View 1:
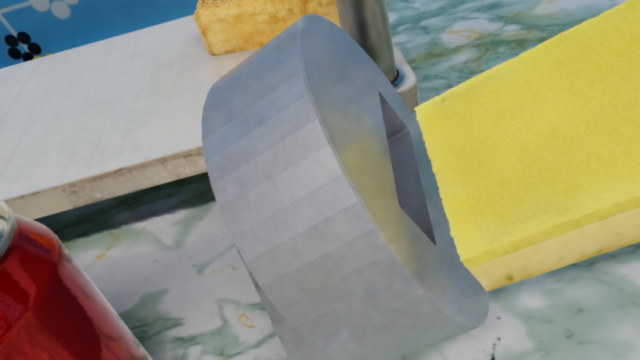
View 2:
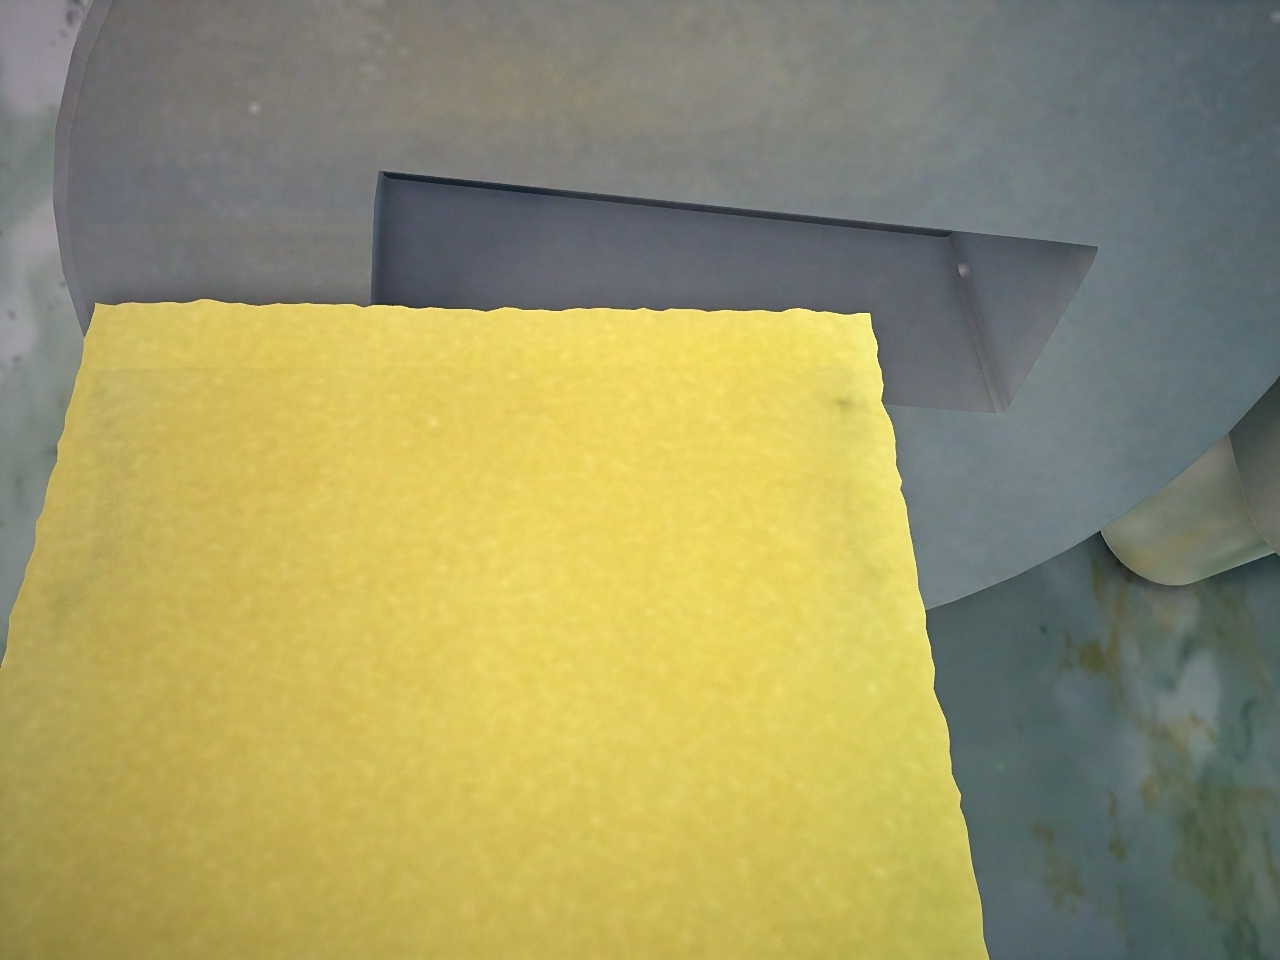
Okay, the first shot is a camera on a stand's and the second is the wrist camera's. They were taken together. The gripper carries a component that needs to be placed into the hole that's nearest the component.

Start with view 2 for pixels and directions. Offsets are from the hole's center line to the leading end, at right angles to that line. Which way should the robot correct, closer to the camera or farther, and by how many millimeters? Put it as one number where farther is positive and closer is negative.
+3.0 mm

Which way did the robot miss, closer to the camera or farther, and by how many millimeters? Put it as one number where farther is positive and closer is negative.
-3.0 mm

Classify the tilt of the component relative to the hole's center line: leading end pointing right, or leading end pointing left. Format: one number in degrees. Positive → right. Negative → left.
1.9

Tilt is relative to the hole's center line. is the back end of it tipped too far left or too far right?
left

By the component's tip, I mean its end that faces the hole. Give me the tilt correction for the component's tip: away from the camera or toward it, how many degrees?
Away from the camera, 5.3°

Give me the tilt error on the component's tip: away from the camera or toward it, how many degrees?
Toward the camera, 5.3°

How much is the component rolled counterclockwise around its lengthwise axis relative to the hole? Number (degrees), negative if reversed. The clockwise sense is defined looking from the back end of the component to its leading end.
7.1

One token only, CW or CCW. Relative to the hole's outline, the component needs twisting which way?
CW
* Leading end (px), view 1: [444, 192]
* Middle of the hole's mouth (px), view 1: [404, 160]
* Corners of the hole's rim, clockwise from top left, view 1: [378, 89], [408, 129], [437, 248], [398, 205]
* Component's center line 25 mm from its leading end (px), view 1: [518, 161]
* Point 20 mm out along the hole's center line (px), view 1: [453, 133]
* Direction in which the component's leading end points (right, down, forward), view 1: [-0.85, 0.40, 0.34]
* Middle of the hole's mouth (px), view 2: [726, 304]
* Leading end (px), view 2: [493, 378]
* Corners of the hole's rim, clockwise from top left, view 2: [377, 168], [1101, 246], [1008, 414], [364, 361]
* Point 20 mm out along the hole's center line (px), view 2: [749, 457]
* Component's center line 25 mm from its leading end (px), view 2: [487, 614]
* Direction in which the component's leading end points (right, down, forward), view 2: [-0.04, -0.82, 0.57]
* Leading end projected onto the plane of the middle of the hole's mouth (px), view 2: [493, 300]
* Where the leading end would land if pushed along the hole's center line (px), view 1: [416, 206]
